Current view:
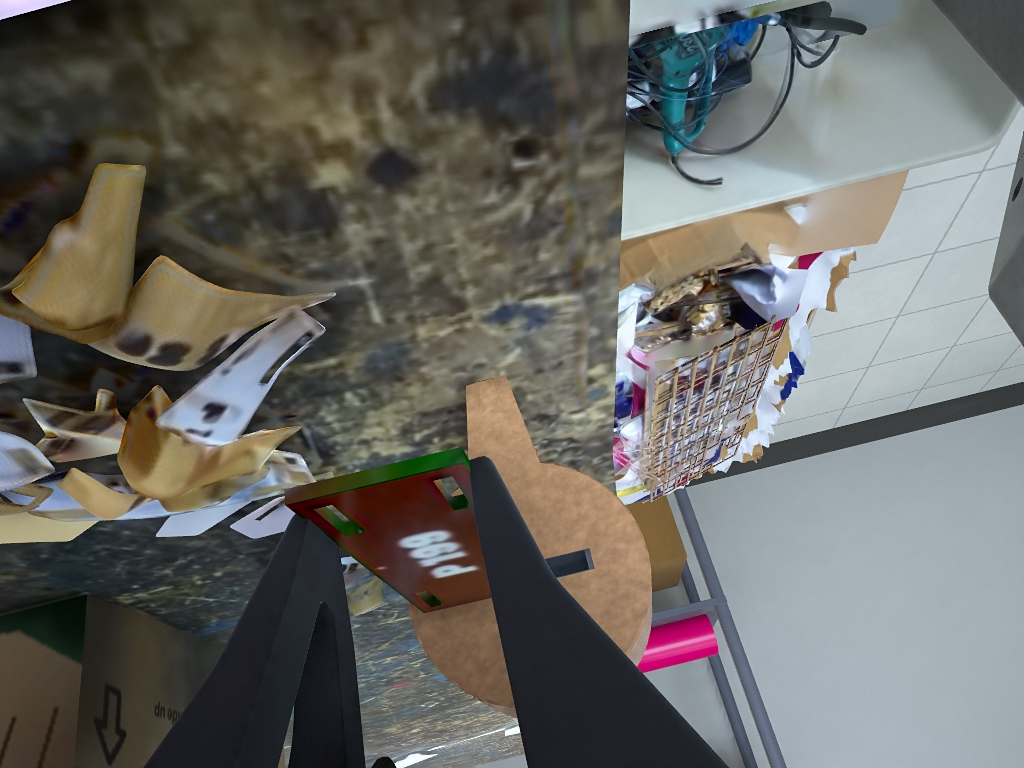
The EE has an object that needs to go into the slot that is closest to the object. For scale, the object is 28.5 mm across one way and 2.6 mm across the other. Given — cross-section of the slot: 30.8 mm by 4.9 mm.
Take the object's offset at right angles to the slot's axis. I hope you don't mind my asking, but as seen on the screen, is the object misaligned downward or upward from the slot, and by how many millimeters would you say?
Downward, 4.6 mm
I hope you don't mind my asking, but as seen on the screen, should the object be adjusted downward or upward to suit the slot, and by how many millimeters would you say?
Upward, 4.6 mm
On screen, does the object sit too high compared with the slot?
No
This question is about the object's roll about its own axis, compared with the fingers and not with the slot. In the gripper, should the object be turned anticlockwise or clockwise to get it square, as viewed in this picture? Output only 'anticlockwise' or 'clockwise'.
anticlockwise
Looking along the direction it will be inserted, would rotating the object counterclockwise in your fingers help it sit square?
Yes
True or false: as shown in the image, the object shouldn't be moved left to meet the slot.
True
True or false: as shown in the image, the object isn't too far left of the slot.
False
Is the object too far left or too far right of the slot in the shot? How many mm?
Left, 11.7 mm
